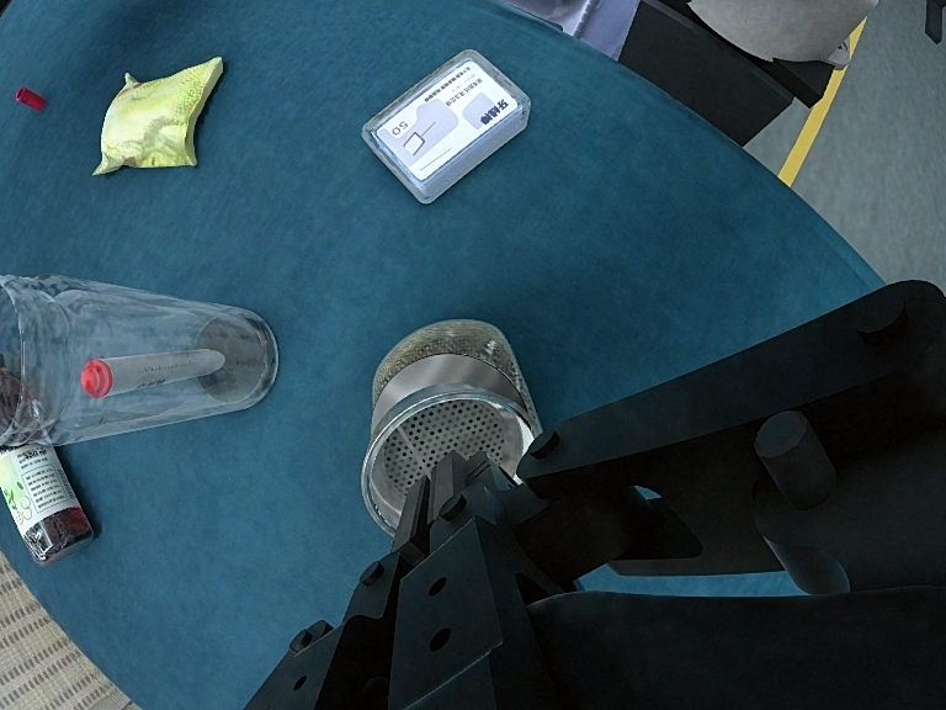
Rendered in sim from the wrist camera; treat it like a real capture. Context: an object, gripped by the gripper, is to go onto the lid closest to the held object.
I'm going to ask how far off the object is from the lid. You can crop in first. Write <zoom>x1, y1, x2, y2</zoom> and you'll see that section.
<zoom>310, 270, 630, 590</zoom>
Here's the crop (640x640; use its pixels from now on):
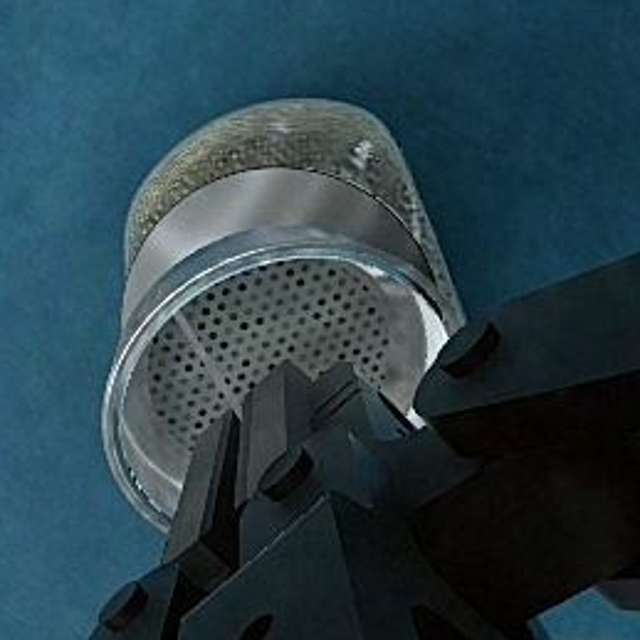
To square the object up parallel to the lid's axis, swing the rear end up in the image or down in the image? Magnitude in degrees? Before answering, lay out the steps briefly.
Leading end at (271, 365)
10 mm back along its center line: (288, 401)
If it were straight, that would be at (262, 380)
The difference has a component of 22.4 px down in the image
At about 7.1 px/mm, that's 22.4 / 7.1 = 3.2 mm
Its rear end leans asin(3.2 / 10) = 19° that way, so its leading end points up in the image
Final answer: up, 19 deg
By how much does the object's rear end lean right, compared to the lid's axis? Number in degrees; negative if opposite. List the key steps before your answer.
Leading end at (271, 365)
10 mm back along its center line: (288, 401)
If it were straight, that would be at (262, 380)
The difference has a component of 24.5 px right
At about 7.34 px/mm, that's 24.5 / 7.34 = 3.3 mm
Its rear end leans asin(3.3 / 10) = 19° that way, so its leading end points left
Final answer: +19
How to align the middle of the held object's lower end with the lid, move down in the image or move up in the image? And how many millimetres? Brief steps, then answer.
Leading end at (271, 365), lid at (278, 329)
Gap along the axis ≈ 46.3 mm
Pushed straight on, it lands at (299, 317)
Its miss has a component of 11.7 px up in the image
Scale that way ≈ 5.07 px/mm
Offset = 11.7 / 5.07 = 2.3 mm
Final answer: down, 2.3 mm
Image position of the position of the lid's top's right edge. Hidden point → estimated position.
(443, 330)
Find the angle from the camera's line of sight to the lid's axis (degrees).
11 deg
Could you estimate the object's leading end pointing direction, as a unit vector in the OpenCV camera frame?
[-0.28, -0.31, 0.91]
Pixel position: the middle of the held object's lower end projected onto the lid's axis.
(243, 380)
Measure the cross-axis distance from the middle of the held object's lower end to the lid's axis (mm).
4.7 mm
